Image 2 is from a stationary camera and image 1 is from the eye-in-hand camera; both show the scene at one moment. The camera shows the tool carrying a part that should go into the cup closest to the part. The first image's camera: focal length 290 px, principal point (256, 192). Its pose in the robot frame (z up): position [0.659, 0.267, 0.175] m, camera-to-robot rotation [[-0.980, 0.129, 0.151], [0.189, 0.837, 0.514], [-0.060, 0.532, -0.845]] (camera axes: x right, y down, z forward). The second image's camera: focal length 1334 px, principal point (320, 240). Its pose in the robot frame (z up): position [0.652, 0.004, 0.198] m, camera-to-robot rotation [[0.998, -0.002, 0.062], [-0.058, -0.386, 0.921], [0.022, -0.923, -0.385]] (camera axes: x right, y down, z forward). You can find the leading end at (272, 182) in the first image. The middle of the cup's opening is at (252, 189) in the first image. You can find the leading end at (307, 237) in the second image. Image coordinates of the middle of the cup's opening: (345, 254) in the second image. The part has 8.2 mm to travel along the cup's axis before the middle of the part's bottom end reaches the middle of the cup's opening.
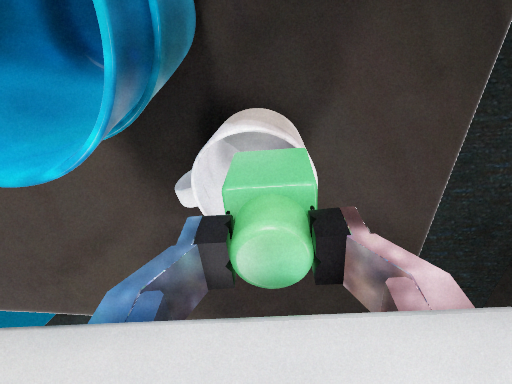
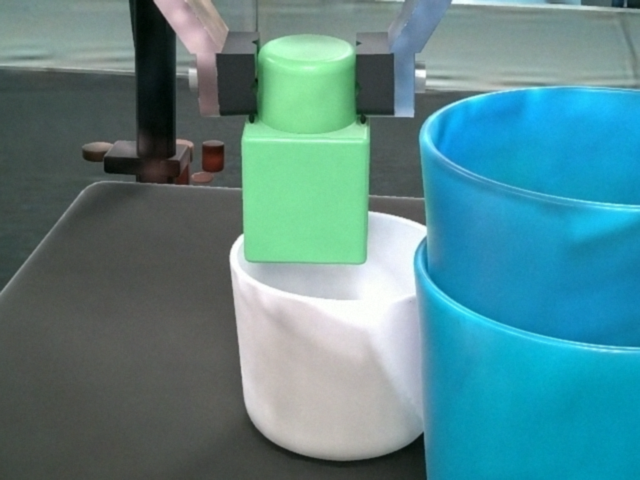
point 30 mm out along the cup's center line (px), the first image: (247, 228)
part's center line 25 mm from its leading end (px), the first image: (271, 211)
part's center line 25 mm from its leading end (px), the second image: (308, 151)
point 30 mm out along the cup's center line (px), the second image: (348, 151)
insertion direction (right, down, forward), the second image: [-0.02, 0.92, 0.39]
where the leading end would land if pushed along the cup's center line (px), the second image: (307, 265)
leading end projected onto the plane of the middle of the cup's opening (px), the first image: (272, 173)
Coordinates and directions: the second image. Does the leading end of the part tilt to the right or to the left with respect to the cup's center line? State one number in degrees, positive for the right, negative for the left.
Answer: 1
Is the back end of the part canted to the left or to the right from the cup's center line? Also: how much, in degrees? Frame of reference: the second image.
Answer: left, 1 degree
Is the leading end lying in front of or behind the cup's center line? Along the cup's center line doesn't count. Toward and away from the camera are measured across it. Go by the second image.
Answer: in front
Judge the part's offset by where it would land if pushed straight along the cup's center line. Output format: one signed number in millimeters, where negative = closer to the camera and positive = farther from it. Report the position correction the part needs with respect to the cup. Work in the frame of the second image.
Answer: 8.0
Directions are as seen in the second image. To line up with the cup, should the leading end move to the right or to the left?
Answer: right
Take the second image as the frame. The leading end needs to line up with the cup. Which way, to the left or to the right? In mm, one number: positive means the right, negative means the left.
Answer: 10.3
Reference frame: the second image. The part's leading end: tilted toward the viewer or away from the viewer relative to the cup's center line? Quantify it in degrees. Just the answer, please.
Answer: away, 4 degrees
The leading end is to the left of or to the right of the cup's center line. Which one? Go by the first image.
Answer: right
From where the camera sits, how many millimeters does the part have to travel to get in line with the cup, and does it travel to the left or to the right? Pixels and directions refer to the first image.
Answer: 8.7 mm, to the left
